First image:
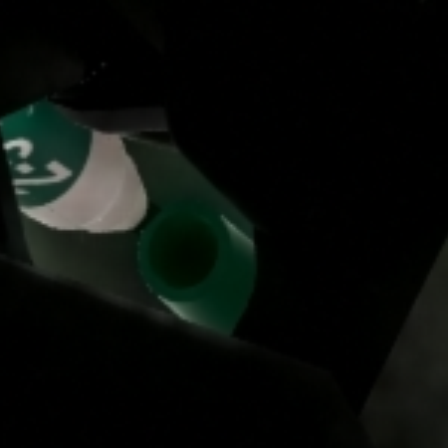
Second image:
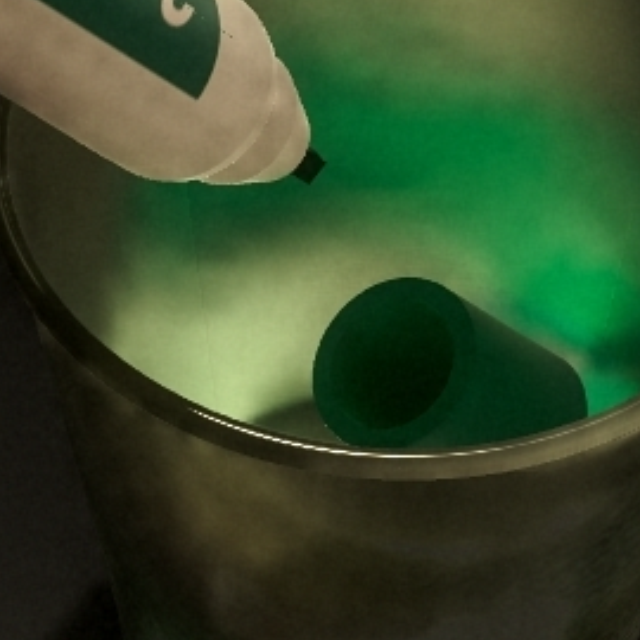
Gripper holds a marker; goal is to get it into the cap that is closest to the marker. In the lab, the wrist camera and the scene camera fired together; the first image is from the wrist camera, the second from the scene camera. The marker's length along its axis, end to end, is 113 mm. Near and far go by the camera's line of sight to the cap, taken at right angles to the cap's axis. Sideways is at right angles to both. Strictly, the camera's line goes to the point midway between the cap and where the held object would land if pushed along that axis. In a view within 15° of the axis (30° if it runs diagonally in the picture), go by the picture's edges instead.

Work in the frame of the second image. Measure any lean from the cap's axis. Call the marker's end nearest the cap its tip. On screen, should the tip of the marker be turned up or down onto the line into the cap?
down

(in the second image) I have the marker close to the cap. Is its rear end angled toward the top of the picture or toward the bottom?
Bottom

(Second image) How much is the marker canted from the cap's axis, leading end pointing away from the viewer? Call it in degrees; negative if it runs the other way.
+3

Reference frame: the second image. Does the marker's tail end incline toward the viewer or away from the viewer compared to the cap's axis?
toward

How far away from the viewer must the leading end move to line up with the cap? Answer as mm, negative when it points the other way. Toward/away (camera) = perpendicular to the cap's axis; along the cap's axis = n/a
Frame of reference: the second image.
+1.0

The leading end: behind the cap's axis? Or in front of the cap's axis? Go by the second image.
in front

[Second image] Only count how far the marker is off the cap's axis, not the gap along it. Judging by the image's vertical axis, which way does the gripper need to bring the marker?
Down

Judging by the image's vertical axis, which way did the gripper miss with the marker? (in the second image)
Up
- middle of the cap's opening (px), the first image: (182, 249)
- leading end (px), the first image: (149, 217)
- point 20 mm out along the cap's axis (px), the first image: (129, 204)
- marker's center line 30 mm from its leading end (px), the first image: (43, 143)
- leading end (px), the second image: (305, 160)
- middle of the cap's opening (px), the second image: (392, 363)
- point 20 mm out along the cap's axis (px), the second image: (282, 285)
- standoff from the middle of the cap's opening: 29.0 mm
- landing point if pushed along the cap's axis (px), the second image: (464, 279)
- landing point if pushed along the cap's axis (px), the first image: (228, 283)

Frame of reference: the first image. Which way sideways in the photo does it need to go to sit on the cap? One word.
left

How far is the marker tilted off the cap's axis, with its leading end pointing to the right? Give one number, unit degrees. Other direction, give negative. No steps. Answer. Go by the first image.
+4

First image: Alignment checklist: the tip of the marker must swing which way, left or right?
left
